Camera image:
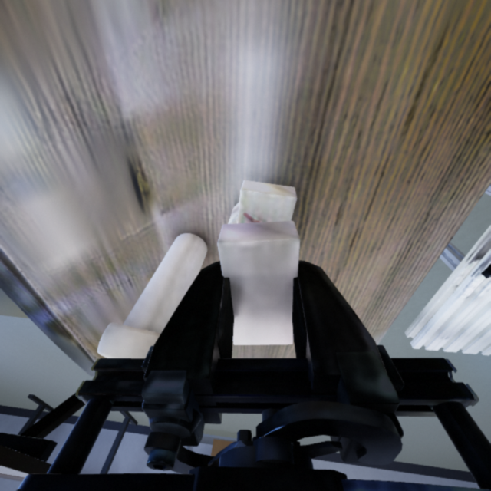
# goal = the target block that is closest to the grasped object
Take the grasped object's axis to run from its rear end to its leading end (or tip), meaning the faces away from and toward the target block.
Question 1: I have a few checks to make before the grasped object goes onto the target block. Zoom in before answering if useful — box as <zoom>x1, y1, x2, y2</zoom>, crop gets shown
<zoom>140, 120, 390, 370</zoom>
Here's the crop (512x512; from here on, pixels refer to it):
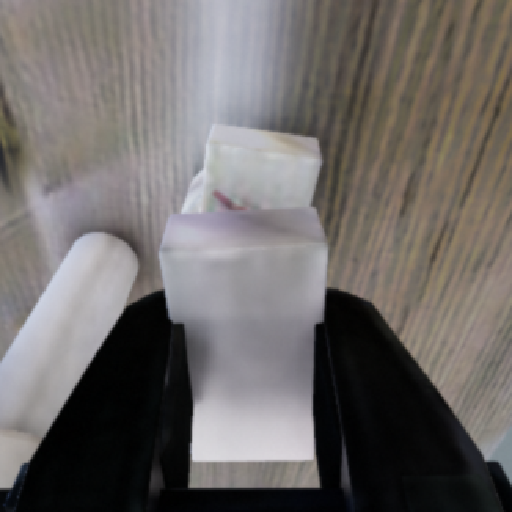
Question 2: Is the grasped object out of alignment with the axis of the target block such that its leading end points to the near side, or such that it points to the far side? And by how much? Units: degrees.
Far side, 5°
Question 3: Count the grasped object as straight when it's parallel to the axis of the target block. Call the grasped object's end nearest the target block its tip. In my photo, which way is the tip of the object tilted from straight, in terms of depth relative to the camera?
Away from the camera
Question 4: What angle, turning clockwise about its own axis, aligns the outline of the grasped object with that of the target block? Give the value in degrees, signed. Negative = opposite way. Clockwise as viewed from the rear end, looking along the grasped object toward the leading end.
+11
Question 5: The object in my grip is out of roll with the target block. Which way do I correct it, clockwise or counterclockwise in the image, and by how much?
Clockwise, by 11°.
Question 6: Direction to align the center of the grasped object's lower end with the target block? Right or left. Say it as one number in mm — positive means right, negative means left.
-1
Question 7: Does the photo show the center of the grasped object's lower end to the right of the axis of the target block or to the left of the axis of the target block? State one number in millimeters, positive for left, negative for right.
-1
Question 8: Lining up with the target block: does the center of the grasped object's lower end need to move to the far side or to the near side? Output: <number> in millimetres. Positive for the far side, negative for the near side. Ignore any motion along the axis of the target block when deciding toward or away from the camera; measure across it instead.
-1
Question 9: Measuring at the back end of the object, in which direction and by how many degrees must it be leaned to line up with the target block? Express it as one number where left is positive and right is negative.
+4°
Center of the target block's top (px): [247, 249]
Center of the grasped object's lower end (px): [247, 324]
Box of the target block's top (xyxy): [188, 143, 326, 329]
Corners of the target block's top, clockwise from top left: [206, 143], [326, 160], [278, 329], [188, 315]
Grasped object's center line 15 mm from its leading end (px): [248, 372]
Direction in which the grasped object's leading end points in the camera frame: [0.04, -0.52, 0.85]
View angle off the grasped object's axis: 40°
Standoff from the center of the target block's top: 29 mm
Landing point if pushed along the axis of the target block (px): [252, 251]
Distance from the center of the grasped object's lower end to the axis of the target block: 1 mm
